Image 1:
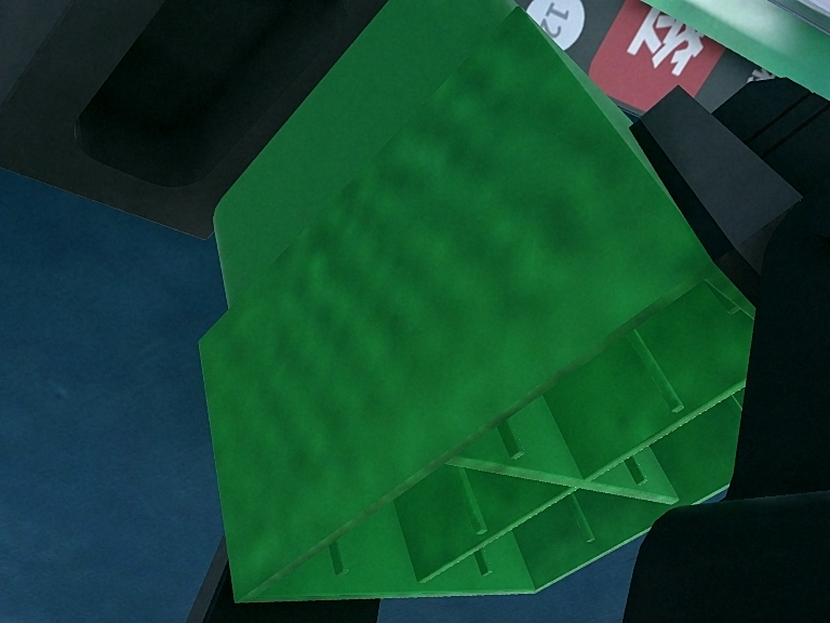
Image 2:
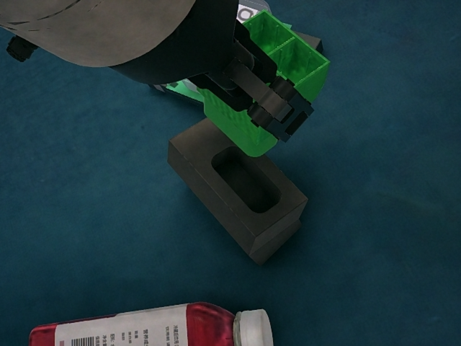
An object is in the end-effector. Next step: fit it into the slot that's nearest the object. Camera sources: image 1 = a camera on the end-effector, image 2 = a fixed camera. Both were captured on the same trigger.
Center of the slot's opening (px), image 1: (209, 74)
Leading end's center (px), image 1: (371, 142)
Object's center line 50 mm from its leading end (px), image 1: (482, 408)
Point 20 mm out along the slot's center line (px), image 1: (226, 146)
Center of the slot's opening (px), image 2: (246, 178)
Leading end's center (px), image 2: (240, 124)
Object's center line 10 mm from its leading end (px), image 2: (240, 116)
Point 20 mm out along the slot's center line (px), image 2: (250, 164)
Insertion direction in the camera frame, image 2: [-0.12, 0.52, 0.85]
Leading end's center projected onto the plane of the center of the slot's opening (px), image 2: (233, 152)
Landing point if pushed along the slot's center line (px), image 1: (316, 6)
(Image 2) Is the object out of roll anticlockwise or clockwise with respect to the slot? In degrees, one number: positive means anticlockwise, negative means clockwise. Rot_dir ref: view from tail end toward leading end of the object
2
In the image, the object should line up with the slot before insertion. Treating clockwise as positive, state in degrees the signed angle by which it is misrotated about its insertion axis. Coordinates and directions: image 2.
-2°
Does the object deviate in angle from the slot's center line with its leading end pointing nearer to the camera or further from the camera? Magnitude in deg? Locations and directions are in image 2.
Further, 2°
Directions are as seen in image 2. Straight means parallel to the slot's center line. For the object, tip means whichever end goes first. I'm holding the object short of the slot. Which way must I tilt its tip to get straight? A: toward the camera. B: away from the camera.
A
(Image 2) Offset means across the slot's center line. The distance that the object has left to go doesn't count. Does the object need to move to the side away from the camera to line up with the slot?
No
